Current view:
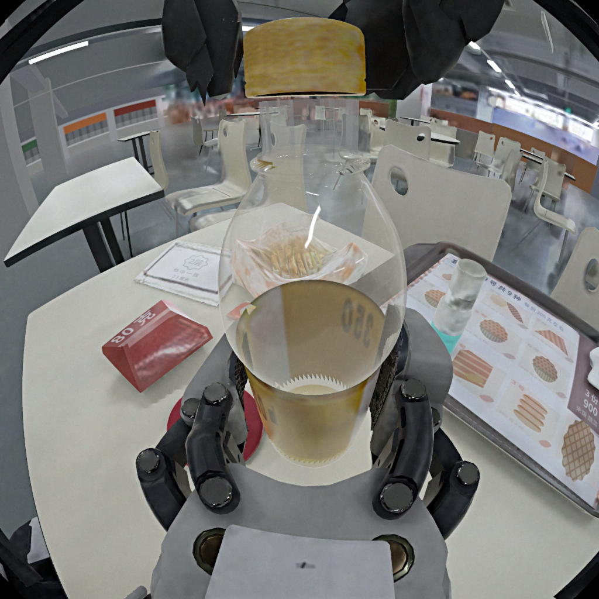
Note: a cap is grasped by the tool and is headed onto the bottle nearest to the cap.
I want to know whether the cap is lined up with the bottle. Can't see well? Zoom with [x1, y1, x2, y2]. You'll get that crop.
[210, 0, 390, 180]
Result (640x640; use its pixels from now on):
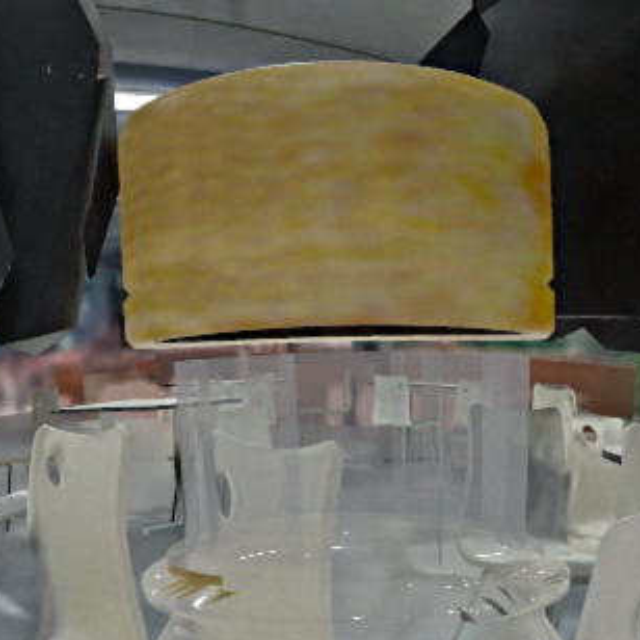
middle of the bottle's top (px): [349, 350]
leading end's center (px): [340, 334]
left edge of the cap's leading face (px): [131, 349]
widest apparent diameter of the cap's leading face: 426 px
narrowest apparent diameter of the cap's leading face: 21 px
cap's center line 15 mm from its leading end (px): [332, 139]
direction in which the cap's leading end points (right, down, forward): [0.04, 0.77, 0.64]
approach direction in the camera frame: [0.03, 0.75, 0.66]
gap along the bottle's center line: 1.2 mm
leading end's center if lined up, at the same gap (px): [348, 333]
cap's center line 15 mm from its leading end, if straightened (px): [335, 138]
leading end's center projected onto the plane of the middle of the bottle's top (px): [340, 350]
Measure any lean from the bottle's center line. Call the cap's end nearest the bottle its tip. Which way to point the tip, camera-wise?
Away from the camera.
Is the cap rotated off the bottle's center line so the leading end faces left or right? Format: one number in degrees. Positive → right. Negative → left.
1
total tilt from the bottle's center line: 2°
